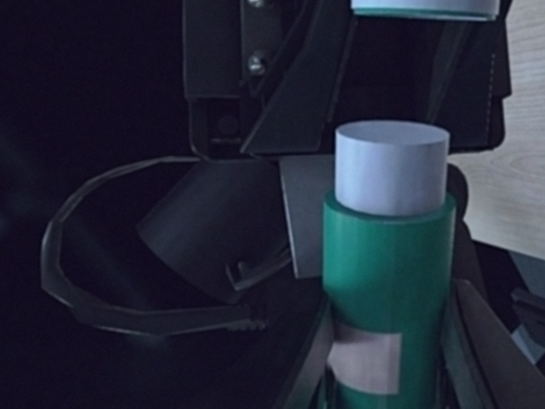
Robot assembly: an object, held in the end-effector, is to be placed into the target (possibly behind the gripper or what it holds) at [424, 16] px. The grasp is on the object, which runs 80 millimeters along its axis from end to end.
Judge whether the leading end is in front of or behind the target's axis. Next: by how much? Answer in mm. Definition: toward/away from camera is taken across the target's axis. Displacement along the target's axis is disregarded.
Hard to tell from this view: probably between 6.0 mm in front and 15.0 mm behind. A closer look or another angle would help.

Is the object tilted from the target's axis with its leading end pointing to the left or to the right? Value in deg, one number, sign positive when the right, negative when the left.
0

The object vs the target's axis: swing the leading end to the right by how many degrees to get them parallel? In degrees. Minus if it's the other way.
0

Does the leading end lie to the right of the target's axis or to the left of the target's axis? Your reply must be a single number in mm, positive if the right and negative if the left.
-4.4

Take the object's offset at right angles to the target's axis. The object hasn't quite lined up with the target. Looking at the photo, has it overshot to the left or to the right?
It has overshot to the left.
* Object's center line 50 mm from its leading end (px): (382, 373)
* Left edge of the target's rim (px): (362, 13)

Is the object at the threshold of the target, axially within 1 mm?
No
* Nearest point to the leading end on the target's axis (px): (417, 130)
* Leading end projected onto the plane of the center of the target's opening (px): (398, 14)
